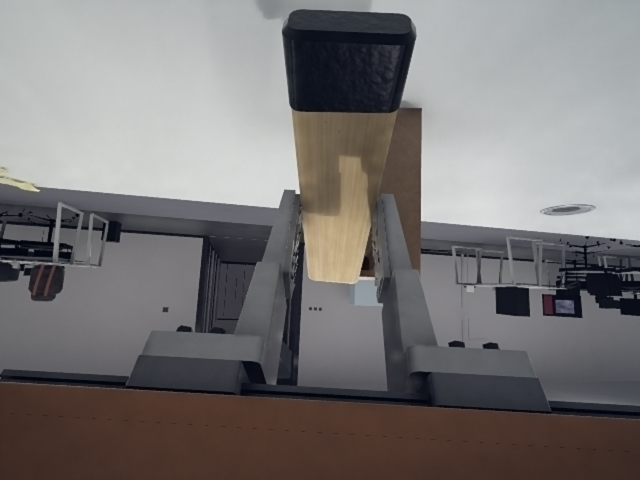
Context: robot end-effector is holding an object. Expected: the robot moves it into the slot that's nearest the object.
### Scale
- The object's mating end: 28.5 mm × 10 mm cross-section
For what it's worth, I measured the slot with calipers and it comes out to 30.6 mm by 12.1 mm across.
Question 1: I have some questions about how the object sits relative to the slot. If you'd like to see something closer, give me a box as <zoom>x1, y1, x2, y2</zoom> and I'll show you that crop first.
<zoom>170, 160, 460, 450</zoom>
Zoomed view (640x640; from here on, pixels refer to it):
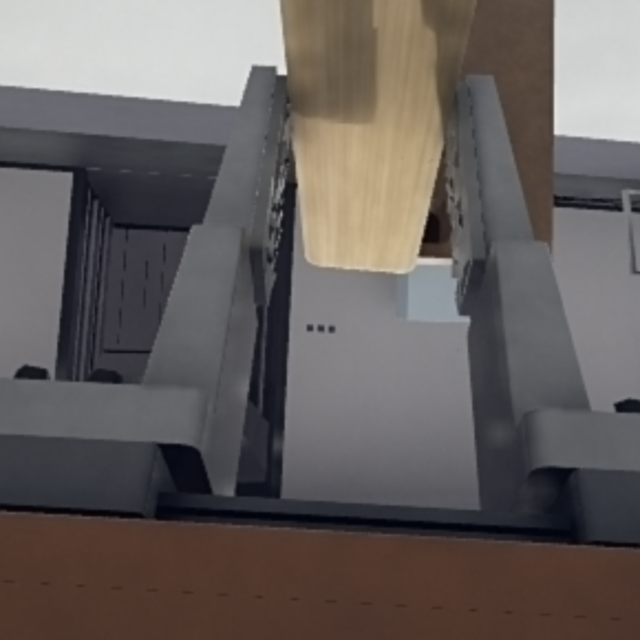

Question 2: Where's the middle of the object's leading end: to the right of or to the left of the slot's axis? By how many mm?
Left, 9.7 mm

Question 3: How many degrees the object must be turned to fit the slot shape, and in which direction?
2° counterclockwise

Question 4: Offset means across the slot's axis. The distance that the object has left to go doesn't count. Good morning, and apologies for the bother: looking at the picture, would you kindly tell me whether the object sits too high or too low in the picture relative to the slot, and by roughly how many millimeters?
Too low, by 9.4 mm

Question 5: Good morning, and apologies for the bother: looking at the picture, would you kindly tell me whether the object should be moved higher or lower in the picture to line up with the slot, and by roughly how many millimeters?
Higher, by 9.4 mm

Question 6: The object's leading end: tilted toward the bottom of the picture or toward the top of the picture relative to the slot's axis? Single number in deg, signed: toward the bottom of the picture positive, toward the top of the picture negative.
21

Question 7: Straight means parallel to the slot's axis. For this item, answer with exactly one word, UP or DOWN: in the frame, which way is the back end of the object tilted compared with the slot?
UP

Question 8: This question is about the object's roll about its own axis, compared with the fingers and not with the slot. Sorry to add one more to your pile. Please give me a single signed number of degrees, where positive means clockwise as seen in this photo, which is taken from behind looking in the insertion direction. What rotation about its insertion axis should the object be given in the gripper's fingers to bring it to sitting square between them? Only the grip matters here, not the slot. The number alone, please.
-2

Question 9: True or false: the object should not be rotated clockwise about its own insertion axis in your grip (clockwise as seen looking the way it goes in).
True

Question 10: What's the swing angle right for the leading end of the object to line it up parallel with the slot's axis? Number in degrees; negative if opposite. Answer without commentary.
2

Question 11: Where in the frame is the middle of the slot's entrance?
(396, 219)

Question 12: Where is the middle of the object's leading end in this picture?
(360, 253)

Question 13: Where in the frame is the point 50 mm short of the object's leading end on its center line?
(366, 153)

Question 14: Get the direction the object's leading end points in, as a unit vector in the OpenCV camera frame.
[0.01, 0.49, 0.87]

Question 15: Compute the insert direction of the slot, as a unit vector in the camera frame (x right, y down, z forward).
[0.04, 0.14, 0.99]

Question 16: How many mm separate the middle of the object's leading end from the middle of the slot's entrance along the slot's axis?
Unclear from nearly end-on: about 0 to 18 mm. A side view would help.

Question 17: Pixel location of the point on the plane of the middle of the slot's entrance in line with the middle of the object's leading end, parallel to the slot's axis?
(360, 254)
